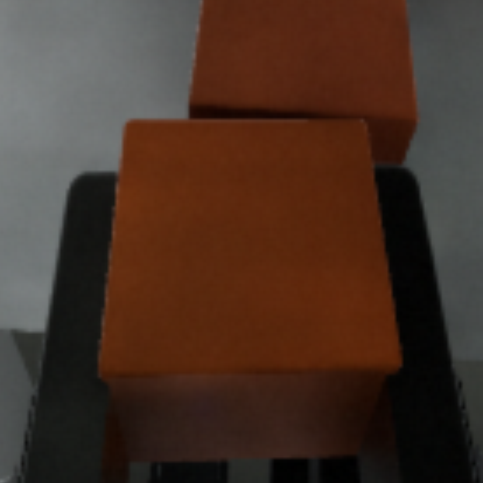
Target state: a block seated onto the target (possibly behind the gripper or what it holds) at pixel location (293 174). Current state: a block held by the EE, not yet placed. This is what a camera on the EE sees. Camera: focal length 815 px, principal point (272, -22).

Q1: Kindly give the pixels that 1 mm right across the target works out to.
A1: 8.3
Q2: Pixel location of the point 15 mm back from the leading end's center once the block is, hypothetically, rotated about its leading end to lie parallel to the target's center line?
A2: (233, 311)
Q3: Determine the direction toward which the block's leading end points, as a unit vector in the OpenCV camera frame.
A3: [-0.05, -0.70, 0.71]
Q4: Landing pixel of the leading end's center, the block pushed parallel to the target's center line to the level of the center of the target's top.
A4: (243, 161)
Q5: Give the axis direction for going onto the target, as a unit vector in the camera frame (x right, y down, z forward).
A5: [0.04, -0.72, 0.69]
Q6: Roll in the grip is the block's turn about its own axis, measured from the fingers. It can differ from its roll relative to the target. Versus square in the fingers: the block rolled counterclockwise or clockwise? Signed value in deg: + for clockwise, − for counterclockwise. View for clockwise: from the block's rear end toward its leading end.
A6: 0.5
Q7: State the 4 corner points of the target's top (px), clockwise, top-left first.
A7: (185, 104), (422, 121), (382, 232), (186, 218)
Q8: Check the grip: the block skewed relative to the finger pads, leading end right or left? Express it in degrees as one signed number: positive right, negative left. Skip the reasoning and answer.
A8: -0.3
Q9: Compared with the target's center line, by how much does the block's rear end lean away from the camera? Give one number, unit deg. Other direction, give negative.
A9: -1.6
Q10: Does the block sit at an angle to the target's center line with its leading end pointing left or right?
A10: left
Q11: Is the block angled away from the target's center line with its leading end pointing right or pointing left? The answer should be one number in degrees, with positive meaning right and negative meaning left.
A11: -4.7
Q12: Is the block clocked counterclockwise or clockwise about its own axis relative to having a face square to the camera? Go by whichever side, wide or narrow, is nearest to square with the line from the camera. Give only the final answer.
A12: clockwise
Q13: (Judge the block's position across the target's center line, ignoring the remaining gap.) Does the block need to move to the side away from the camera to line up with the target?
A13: Yes
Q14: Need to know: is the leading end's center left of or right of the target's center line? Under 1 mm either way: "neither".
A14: left
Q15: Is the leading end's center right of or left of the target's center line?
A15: left
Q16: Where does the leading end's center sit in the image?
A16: (242, 181)
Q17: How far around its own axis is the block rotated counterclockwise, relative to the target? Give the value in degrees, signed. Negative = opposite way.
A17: 0.3
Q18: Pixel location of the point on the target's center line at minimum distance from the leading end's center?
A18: (293, 194)
